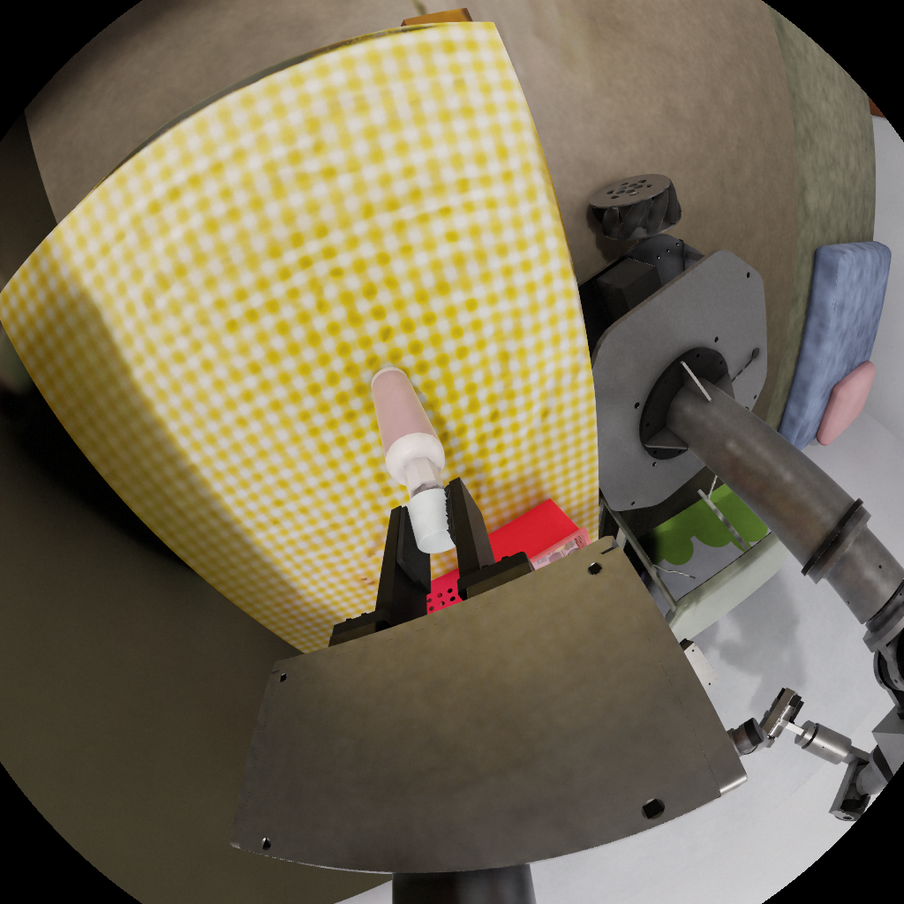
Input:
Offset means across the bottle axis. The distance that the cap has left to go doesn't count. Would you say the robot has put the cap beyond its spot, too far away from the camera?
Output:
Yes
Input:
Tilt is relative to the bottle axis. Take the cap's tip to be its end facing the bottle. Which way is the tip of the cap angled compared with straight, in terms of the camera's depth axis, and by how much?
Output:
Toward the camera, 12.6°
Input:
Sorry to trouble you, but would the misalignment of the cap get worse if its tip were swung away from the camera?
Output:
No
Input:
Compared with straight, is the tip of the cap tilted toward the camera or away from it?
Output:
The tip is tilted 12.6° toward the camera.
